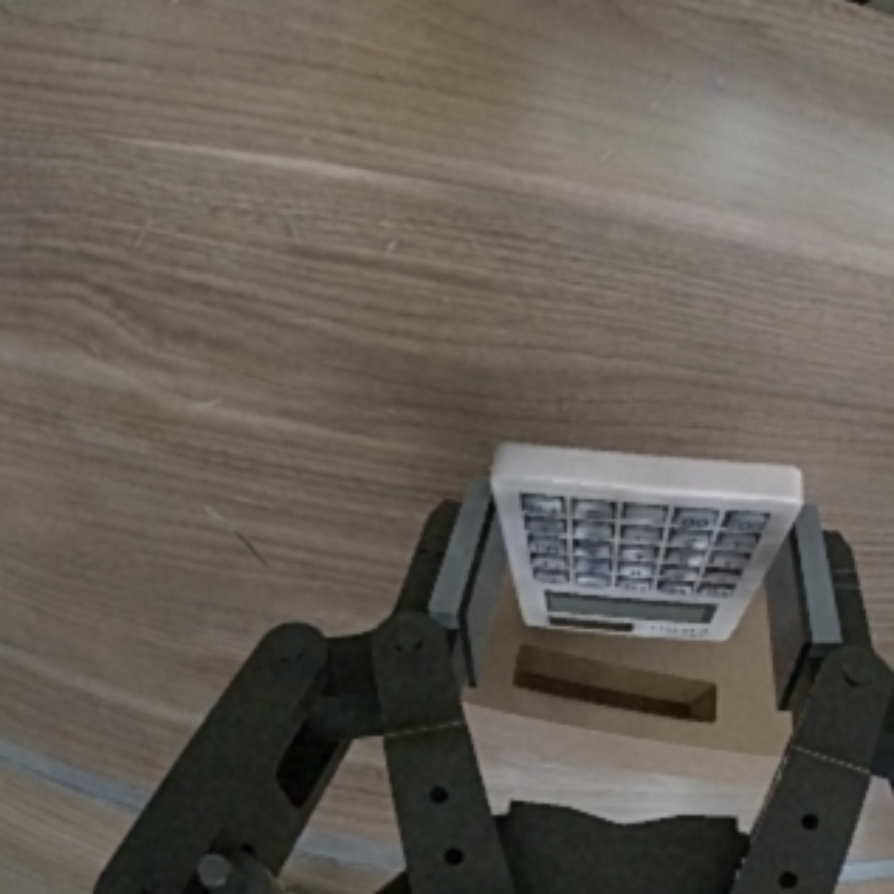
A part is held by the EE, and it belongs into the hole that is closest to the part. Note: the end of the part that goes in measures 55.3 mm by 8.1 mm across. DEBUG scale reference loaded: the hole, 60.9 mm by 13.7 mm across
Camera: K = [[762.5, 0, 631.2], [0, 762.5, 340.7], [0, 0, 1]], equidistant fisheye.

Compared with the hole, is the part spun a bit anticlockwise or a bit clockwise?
anticlockwise
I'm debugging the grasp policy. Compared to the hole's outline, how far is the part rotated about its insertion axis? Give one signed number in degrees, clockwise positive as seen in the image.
-2°
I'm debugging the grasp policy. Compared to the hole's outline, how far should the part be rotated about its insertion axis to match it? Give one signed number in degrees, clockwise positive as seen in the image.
2°
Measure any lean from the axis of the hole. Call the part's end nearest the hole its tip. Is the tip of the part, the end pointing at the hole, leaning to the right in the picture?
Yes
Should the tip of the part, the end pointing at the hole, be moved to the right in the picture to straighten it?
No
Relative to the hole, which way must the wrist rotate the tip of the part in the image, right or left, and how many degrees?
Left, 16 degrees
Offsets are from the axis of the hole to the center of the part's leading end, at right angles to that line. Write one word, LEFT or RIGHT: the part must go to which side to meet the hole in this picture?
RIGHT
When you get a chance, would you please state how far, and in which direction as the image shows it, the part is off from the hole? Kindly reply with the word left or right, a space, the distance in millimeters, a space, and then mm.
left 4 mm
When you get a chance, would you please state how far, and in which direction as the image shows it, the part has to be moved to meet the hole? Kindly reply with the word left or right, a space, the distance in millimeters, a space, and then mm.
right 4 mm
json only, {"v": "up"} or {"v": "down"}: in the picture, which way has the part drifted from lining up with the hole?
{"v": "up"}
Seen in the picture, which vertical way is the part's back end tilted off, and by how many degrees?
Down, 7°
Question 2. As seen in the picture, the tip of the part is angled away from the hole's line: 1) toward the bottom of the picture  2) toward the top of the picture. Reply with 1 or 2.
2
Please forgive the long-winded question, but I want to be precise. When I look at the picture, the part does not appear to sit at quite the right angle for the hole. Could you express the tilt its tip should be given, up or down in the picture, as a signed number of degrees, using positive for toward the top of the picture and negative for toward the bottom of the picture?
-7°
